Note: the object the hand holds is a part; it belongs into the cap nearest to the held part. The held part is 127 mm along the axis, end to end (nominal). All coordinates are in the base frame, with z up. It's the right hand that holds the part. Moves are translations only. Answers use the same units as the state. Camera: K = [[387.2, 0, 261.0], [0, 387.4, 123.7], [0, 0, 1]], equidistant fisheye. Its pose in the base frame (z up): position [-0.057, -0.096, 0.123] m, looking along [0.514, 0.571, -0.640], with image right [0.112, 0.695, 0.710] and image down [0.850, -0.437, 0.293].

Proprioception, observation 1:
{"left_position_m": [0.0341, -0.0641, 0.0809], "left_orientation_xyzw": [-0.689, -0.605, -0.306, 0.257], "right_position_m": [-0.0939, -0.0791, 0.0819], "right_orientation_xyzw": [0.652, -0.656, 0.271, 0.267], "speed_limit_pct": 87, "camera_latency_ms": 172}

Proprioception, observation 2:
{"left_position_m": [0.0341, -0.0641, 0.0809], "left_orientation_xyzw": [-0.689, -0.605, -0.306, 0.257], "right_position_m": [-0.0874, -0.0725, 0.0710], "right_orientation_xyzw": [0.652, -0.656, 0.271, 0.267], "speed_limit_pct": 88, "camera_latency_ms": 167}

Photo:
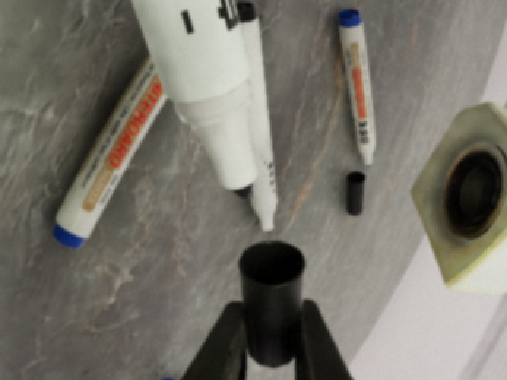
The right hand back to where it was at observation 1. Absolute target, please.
[-0.0939, -0.0791, 0.0819]
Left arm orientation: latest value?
[-0.689, -0.605, -0.306, 0.257]
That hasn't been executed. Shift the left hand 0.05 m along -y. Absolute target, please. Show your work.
Now at [0.0341, -0.0641, 0.0809]
Move by [0.0000, -0.0500, 0.0000]
x: 0.0341 + 0.0000 = 0.0341
y: -0.0641 - 0.0500 = -0.1141
z: 0.0809 + 0.0000 = 0.0809
Answer: [0.0341, -0.1141, 0.0809]
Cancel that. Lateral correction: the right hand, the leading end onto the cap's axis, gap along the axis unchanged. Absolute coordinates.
[-0.0869, -0.0688, 0.0737]
